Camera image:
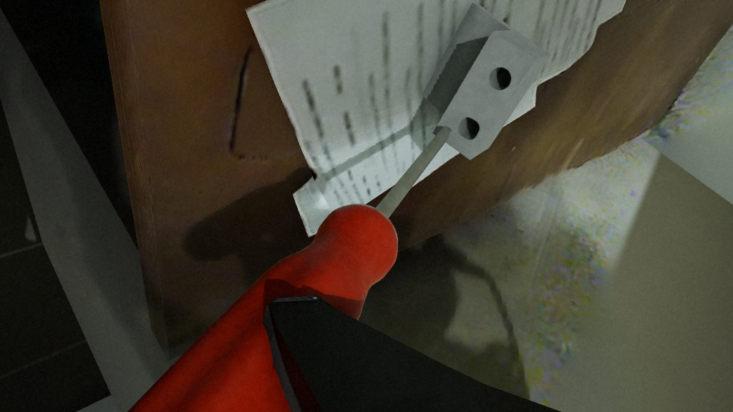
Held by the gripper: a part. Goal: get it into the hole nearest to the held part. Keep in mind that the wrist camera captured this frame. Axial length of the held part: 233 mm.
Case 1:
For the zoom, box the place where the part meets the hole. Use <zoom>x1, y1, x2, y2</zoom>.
<zoom>400, 80, 500, 180</zoom>
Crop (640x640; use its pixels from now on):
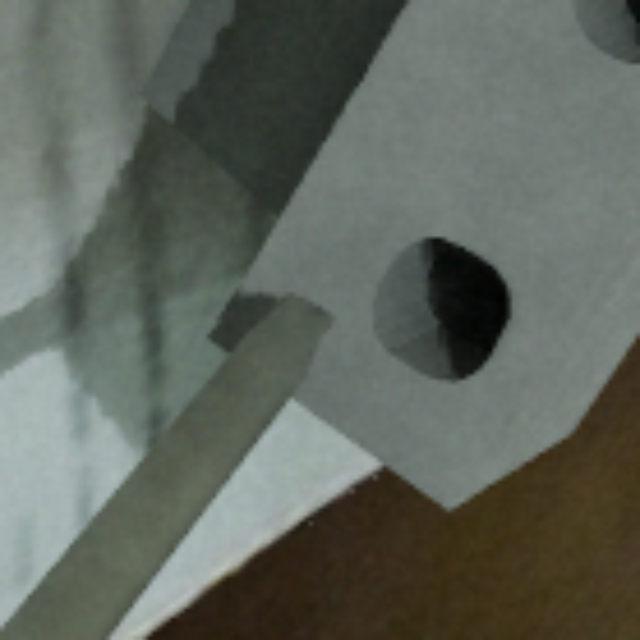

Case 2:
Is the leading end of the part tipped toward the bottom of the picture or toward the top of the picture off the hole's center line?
Up

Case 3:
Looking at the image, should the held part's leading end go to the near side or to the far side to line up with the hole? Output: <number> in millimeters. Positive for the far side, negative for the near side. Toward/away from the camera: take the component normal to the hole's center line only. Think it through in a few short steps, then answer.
Leading end at (314, 308), hole at (440, 310)
Gap along the axis ≈ 4.4 mm
Pushed straight in, it lands at (334, 299)
Its miss has a component of 91.7 px to the far side
Scale that way ≈ 11.73 px/mm
Offset = 91.7 / 11.73 = 7.8 mm
Answer: -7.8

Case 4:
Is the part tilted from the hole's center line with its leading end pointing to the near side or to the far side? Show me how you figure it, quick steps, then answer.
Leading end at (314, 308)
50 mm back along its center line: (153, 511)
If it were straight, that would be at (38, 432)
The difference has a component of 64.1 px to the near side
At about 13.08 px/mm, that's 64.1 / 13.08 = 4.9 mm
Its back end leans asin(4.9 / 50) = 6° that way, so its leading end points to the far side
Answer: Far side

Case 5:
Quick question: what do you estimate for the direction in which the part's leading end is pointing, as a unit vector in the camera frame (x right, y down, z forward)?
[0.35, -0.40, 0.85]

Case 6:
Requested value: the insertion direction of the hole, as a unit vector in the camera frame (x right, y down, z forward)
[0.50, -0.29, 0.82]

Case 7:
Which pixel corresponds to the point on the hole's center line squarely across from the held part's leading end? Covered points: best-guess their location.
(420, 319)
